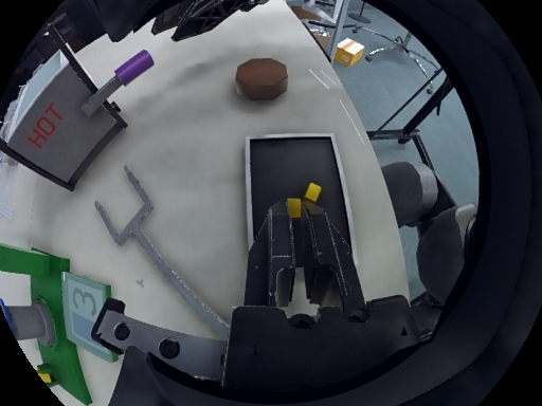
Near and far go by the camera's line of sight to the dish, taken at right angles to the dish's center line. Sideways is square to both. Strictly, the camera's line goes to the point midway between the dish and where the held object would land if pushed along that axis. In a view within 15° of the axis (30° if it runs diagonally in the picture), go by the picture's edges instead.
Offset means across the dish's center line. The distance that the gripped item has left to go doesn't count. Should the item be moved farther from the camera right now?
Yes

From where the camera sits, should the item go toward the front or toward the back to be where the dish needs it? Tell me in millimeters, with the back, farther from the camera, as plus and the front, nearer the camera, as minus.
+12.3 mm
